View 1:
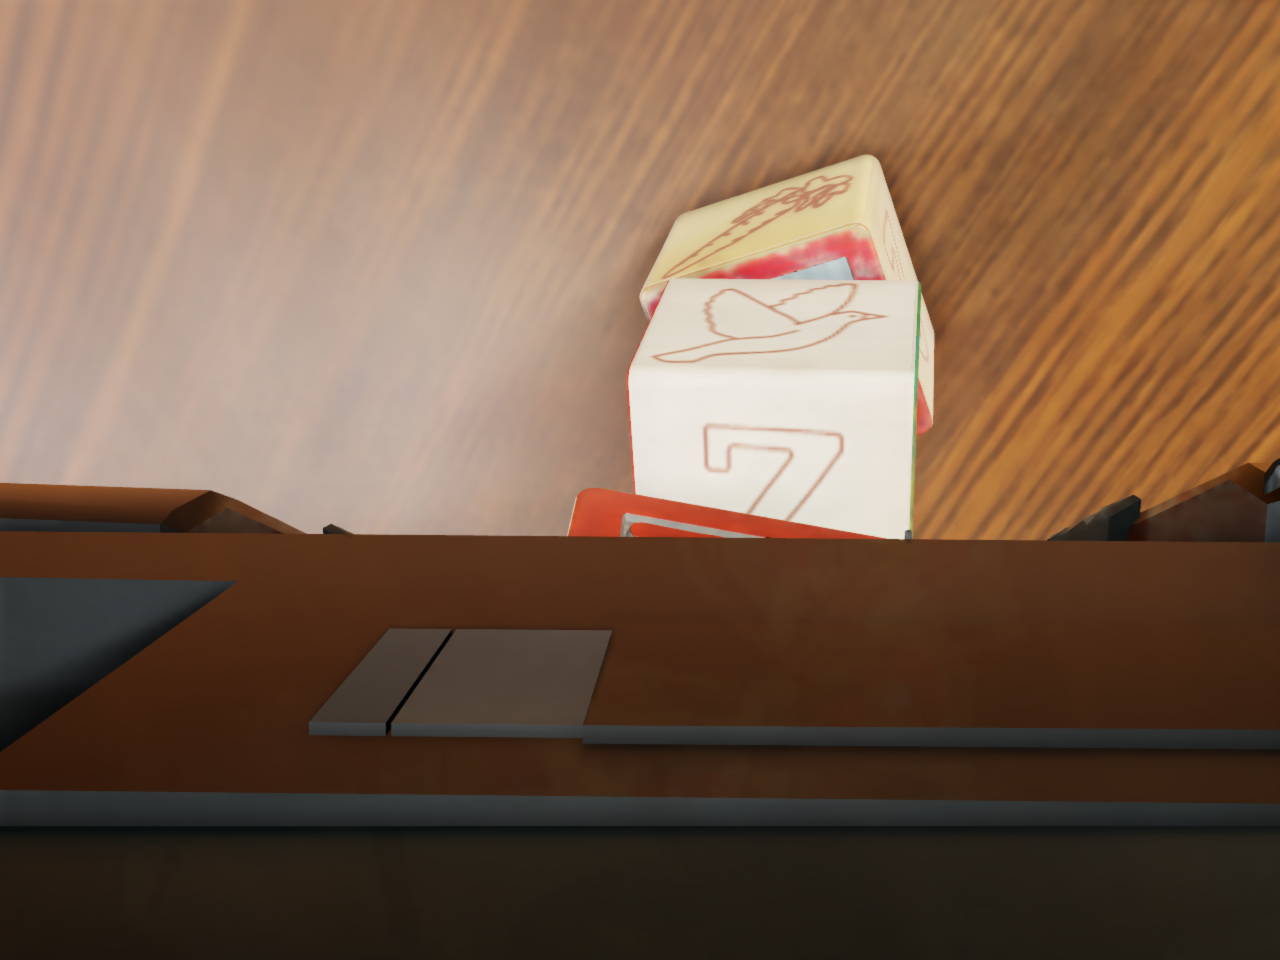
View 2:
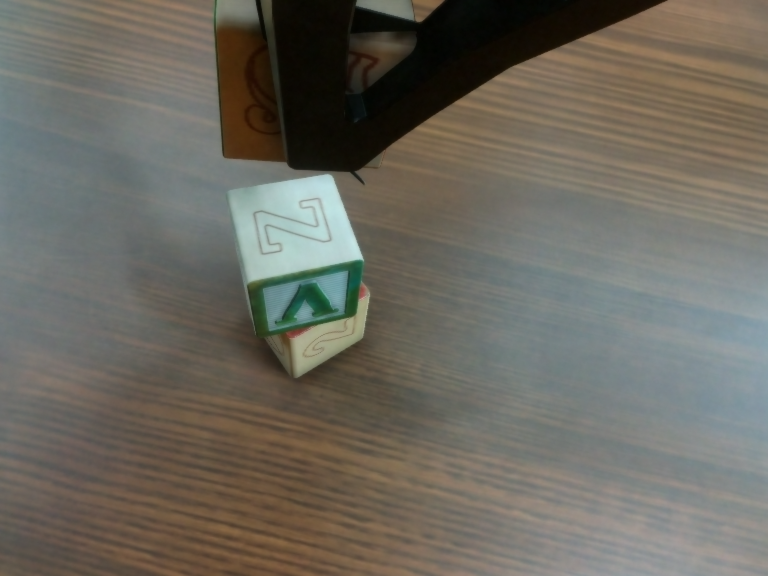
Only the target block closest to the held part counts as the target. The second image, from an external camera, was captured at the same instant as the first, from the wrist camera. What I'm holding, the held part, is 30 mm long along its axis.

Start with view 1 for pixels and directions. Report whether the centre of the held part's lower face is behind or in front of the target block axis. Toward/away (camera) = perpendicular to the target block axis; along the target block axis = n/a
In front

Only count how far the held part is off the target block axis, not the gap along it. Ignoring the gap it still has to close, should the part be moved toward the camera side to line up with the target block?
No

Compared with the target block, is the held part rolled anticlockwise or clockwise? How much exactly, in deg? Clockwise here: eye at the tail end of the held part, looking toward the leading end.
12° clockwise

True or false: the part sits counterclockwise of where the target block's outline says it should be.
False.

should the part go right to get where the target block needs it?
yes

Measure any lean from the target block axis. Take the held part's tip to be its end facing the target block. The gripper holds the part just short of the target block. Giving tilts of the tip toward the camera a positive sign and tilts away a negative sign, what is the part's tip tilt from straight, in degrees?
-5°

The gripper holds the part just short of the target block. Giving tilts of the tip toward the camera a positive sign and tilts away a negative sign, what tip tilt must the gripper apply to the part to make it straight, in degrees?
+5°

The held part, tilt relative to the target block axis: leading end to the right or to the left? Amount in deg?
6° left
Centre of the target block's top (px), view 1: (770, 499)
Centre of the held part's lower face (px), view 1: (725, 666)
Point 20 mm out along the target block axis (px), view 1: (749, 598)
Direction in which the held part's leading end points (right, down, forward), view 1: [0.06, -0.41, 0.91]
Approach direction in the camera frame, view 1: [0.18, -0.47, 0.86]
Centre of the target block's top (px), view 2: (292, 223)
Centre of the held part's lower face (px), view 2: (301, 109)
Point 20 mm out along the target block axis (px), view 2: (290, 167)
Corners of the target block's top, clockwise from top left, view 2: (224, 189), (332, 172), (364, 259), (246, 283)
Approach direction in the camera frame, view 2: [-0.11, 0.54, 0.84]
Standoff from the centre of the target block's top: 35.7 mm
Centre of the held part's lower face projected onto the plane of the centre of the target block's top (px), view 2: (304, 220)
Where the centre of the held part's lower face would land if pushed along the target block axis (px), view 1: (767, 475)

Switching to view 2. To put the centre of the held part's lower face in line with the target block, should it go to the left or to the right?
Left

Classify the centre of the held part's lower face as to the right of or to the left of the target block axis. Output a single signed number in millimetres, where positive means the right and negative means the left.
2.9

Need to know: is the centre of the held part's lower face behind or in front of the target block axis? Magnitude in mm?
0.9 mm behind

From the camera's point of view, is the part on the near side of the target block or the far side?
The far side.
